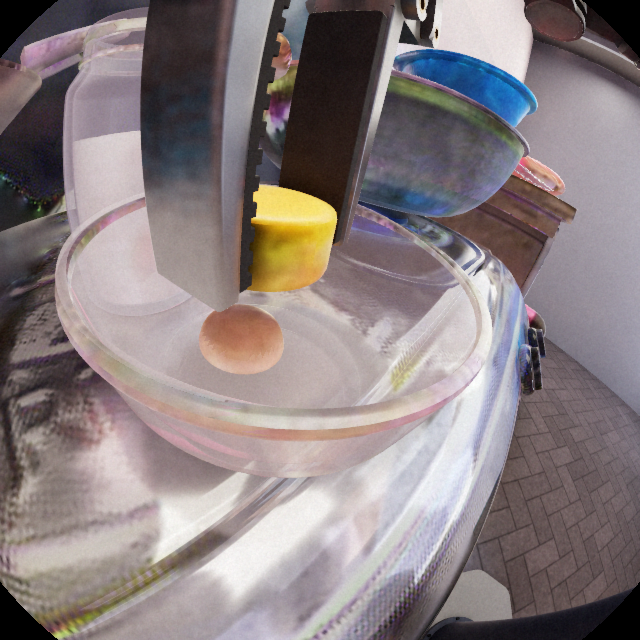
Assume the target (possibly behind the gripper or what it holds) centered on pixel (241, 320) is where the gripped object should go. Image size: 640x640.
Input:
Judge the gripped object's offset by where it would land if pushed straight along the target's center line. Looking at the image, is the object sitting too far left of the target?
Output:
No

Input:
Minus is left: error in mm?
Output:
3.6 mm

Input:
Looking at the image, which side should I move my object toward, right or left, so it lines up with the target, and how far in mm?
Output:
Left, 3.6 mm
